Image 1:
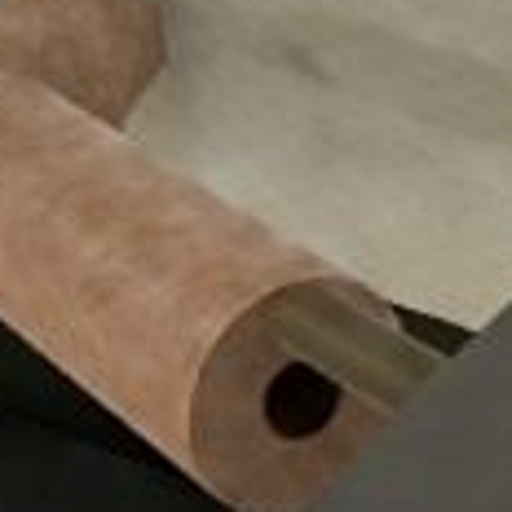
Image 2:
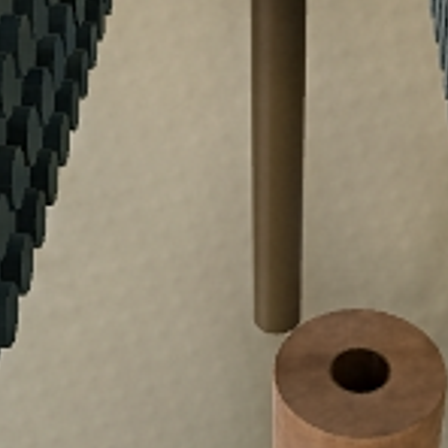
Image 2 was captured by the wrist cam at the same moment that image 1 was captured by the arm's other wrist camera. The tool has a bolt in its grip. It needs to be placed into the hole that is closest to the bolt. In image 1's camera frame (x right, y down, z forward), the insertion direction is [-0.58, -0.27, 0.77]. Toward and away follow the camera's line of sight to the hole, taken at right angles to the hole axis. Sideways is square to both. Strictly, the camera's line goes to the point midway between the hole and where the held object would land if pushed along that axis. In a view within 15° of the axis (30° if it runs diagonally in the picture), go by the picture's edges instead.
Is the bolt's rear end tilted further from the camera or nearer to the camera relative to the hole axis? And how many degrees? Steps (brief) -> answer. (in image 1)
If it were straight, the bolt would be seen about 36° from end-on
It's seen about 37° from end-on
Its rear end leans 37 - 36 = 1° further from the camera, so its leading end points nearer to the camera
Answer: Further, 1°
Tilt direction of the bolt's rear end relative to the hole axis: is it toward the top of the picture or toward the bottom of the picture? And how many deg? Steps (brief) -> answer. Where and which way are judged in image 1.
Leading end at (301, 316)
10 mm back along its center line: (384, 366)
If it were straight, that would be at (380, 369)
The difference has a component of 4.6 px toward the top of the picture
At about 16.16 px/mm, that's 4.6 / 16.16 = 0.3 mm
Its rear end leans asin(0.3 / 10) = 2° that way, so its leading end points toward the bottom of the picture
Answer: Up, 2°
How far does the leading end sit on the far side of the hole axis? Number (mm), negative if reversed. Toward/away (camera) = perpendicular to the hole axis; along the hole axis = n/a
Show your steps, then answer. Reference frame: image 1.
Image 1: leading end at (301, 316), hole at (302, 398)
Image 2: leading end at (277, 320), hole at (360, 370)
Let g be the gap along the axis, d the offset away from image 1's camera, and s the offset downward in image 1
s ≈ -4.4 mm
In image 1 it looks -3.2 mm out along the axis: 0.6 g + 0.8 d + 0.02 s = -3.2
In image 2 it looks -8.6 mm across the axis (right is positive): 0.94 d + 0.33 s = -8.6
Solving: g = 5.0 mm, d = -7.6 mm
Answer: -7.6
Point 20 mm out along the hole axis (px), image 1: (460, 510)
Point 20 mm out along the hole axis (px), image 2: (368, 221)
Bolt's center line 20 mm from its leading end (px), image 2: (277, 160)
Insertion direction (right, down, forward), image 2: [-0.03, 0.79, 0.61]
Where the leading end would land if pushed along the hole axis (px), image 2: (277, 353)
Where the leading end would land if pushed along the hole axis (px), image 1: (266, 293)
